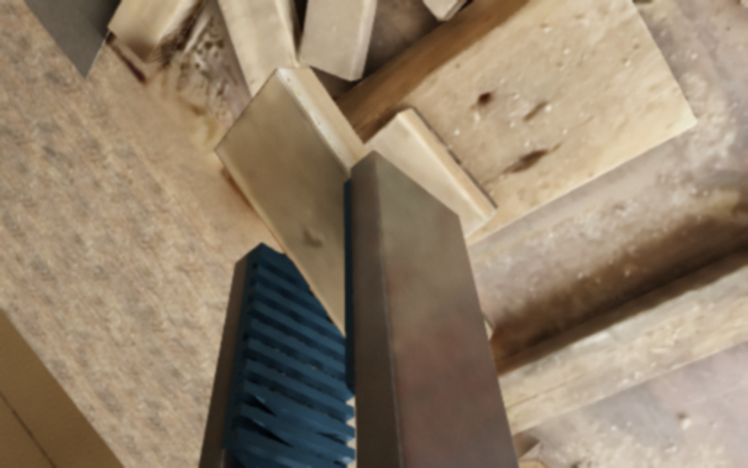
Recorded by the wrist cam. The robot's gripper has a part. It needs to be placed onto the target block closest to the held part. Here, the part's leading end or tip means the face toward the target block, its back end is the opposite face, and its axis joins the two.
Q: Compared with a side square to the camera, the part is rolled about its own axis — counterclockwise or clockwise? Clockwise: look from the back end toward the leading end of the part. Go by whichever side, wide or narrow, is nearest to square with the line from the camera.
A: Counterclockwise

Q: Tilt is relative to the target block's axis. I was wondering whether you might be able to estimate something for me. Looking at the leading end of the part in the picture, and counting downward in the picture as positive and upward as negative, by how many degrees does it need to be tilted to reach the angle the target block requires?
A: -5°

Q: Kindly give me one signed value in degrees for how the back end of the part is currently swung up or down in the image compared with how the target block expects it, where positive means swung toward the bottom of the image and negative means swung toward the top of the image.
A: -5°

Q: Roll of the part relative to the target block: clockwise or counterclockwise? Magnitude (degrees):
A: 3° clockwise

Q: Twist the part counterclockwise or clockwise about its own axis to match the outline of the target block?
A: Counterclockwise

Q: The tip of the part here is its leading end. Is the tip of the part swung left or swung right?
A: It's swung right.

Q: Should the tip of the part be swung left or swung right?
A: It should be swung left.

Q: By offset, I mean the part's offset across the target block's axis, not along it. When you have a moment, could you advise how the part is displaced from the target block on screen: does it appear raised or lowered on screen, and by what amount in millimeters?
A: Raised, 15 mm

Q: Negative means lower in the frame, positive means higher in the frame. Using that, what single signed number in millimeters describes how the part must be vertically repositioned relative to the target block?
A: -15 mm
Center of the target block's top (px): x=416, y=188
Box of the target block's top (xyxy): [346, 109, 490, 263]
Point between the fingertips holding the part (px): x=344, y=244
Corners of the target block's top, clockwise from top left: x=346, y=159, x=398, y=109, x=490, y=220, x=433, y=263
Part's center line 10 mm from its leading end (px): x=323, y=215
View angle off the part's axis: 30°
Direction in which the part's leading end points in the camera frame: [0.43, -0.24, 0.87]
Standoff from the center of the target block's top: 69 mm
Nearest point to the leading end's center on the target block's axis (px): x=313, y=267
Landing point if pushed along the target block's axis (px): x=444, y=143
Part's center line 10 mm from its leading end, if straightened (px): x=325, y=220
